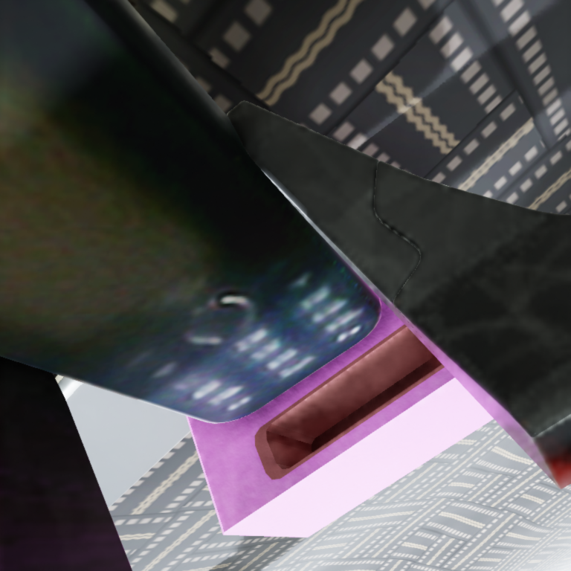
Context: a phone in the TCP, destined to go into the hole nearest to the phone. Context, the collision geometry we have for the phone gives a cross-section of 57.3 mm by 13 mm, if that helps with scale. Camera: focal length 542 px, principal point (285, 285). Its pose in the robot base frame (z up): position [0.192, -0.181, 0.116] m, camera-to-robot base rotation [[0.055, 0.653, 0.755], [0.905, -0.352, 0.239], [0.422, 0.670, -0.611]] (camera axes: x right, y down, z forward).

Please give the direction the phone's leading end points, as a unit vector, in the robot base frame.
[0.88, 0.47, -0.03]
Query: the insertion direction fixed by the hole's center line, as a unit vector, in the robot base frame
[0.85, 0.52, 0.00]
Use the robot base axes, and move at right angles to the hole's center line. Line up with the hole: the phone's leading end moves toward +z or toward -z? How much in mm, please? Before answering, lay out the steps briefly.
Move toward the bottom of the picture ≈ 0.9 mm, along [0.46, -0.76, 0.46]
Move further from the camera ≈ -17.4 mm, along [0.24, -0.39, -0.89]
z: 0.9 × 0.46 + -17.4 × -0.89 = 15.9 mm
Final answer: 15.9 mm +z
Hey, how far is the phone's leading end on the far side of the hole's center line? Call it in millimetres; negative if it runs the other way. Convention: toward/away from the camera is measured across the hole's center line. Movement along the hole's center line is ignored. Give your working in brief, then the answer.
Leading end at (301, 360), hole at (354, 393)
Gap along the axis ≈ 3.7 mm
Pushed straight in, it lands at (307, 364)
Its miss has a component of 54.9 px further from the camera
Scale that way ≈ 3.16 px/mm
Offset = 54.9 / 3.16 = 17.4 mm
Final answer: 17.4
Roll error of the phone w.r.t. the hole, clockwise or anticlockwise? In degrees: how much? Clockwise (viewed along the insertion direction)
1° clockwise
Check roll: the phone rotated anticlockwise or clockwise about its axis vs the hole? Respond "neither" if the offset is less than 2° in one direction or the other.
neither
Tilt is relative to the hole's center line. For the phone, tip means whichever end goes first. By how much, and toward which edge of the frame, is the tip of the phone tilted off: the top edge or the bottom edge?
2° toward the bottom edge
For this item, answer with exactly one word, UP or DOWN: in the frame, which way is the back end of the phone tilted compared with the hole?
UP
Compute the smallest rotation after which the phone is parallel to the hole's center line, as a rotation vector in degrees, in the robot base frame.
[1, -2, 3]
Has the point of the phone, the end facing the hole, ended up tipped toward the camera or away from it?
Away from it
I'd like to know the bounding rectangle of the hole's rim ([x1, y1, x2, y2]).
[262, 308, 462, 474]
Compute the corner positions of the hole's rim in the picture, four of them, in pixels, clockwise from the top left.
(262, 429), (431, 308), (462, 350), (280, 474)
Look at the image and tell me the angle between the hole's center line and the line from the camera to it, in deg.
28
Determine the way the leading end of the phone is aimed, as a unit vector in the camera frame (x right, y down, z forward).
[0.46, 0.39, 0.80]
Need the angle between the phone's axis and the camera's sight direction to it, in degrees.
31
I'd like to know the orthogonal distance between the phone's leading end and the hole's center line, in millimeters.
17.4
